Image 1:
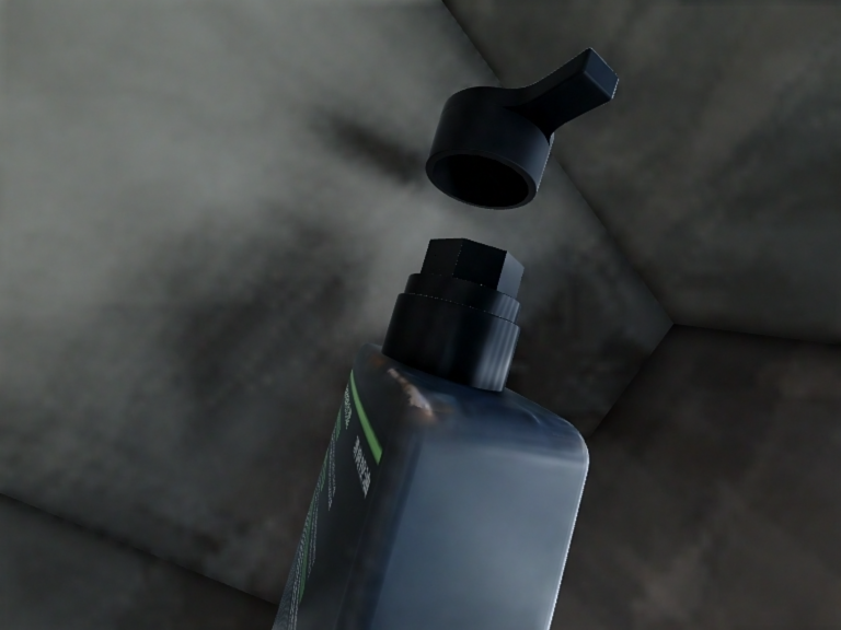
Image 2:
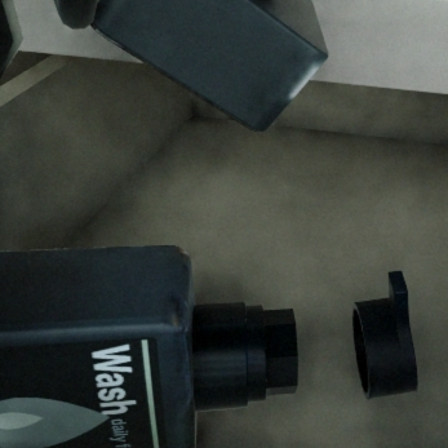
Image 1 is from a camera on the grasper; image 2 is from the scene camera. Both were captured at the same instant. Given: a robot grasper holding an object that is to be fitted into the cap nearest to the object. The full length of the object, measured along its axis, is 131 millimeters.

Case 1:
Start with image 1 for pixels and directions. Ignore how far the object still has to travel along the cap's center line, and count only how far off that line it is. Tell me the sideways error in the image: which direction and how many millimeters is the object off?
Right, 4 mm
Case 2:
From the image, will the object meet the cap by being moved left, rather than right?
Yes
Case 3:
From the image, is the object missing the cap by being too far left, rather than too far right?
No
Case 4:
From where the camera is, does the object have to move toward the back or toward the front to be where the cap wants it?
back
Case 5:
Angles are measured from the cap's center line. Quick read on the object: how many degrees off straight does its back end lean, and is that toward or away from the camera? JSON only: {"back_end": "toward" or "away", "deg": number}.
{"back_end": "toward", "deg": 5}
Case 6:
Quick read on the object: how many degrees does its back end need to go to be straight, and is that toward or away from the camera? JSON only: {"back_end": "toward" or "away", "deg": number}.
{"back_end": "away", "deg": 5}
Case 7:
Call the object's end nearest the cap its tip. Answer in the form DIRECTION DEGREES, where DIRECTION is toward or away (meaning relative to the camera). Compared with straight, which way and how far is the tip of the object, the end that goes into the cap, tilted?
away 5
